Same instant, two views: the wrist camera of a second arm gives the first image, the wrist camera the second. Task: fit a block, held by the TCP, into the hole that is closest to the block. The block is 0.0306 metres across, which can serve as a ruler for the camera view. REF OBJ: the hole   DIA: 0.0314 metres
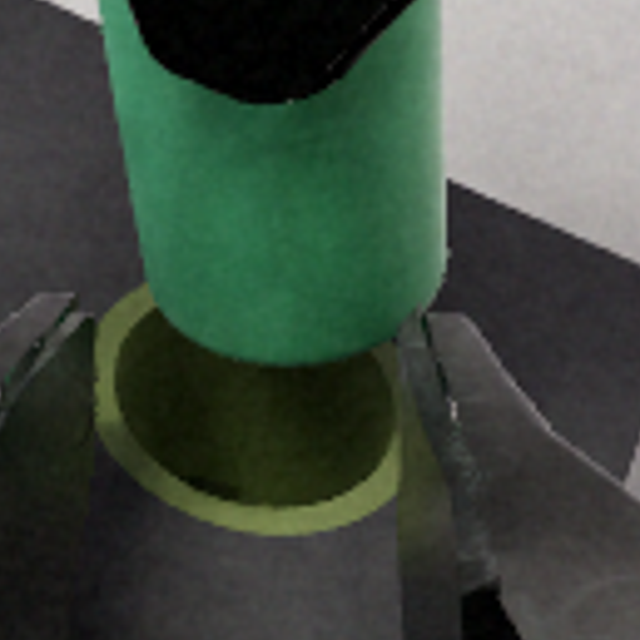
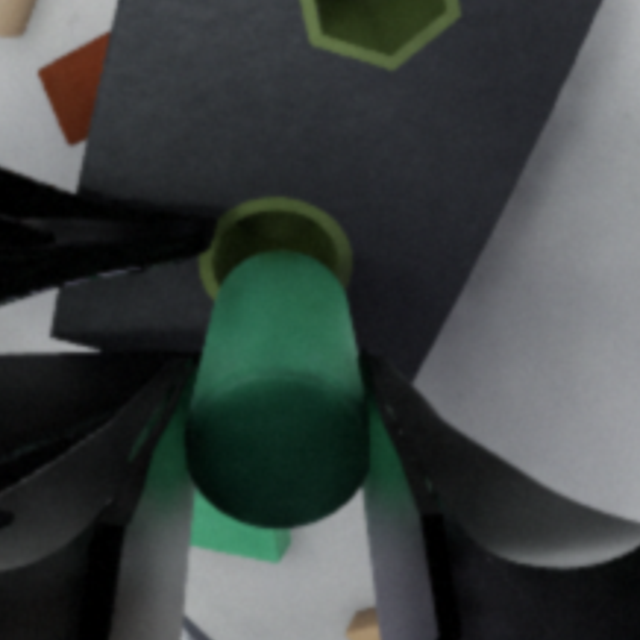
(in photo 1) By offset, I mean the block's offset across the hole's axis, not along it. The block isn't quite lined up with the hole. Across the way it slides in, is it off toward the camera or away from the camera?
away

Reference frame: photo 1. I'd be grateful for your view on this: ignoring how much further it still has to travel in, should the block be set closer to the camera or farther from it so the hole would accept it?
closer

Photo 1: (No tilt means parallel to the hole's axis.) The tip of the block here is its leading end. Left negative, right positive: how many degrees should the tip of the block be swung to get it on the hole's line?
-16.4°

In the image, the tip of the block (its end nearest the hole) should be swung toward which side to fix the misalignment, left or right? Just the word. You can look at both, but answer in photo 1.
left
